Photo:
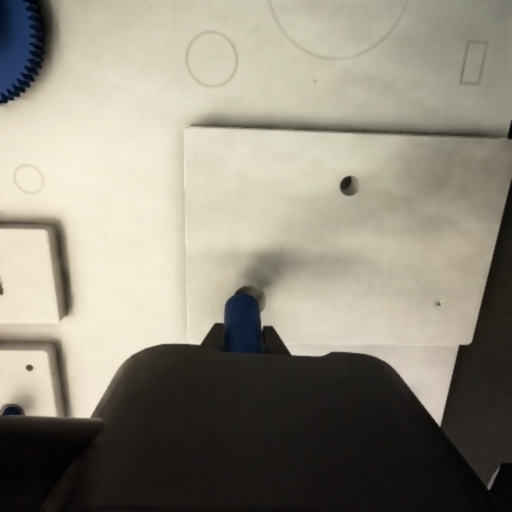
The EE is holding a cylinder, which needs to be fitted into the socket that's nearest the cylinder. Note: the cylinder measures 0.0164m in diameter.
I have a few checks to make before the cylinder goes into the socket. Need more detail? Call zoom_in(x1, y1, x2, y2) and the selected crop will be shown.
zoom_in(190, 260, 310, 380)
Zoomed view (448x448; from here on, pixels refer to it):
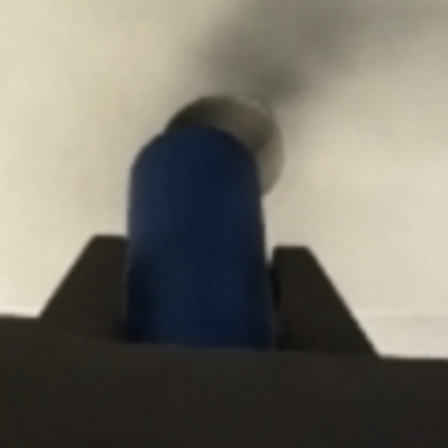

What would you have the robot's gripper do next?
Tilt the cylinder's tail end 6° toward the viewer, pivoting on its leading end. Shift the cylinder 3.8 mm to the right and 2.0 mm away from the viewer. Then push it straight in.

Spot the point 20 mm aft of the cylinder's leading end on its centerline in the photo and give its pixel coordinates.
[196, 275]

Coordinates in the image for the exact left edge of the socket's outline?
[158, 157]

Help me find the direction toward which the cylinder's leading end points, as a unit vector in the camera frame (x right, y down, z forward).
[-0.04, -0.43, 0.90]

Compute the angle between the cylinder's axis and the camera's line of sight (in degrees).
33

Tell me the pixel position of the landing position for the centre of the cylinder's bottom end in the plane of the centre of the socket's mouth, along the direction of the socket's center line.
[193, 142]
